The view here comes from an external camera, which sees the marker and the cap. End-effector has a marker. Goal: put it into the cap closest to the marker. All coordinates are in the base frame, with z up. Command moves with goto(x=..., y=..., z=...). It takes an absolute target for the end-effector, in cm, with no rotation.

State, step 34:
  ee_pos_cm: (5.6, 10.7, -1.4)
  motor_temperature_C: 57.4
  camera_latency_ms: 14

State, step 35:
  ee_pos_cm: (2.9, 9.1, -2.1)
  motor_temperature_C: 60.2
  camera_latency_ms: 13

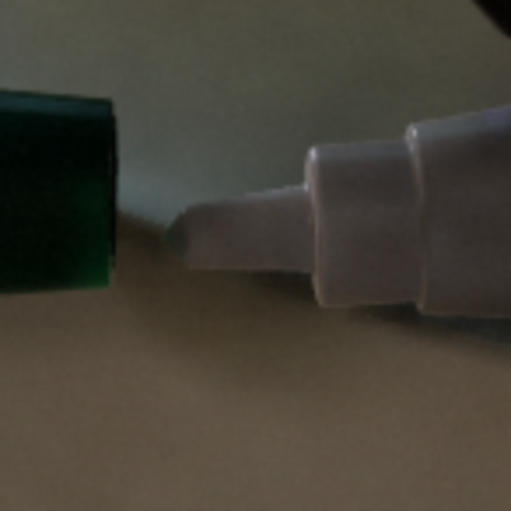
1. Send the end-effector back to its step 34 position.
goto(x=5.6, y=10.7, z=-1.4)
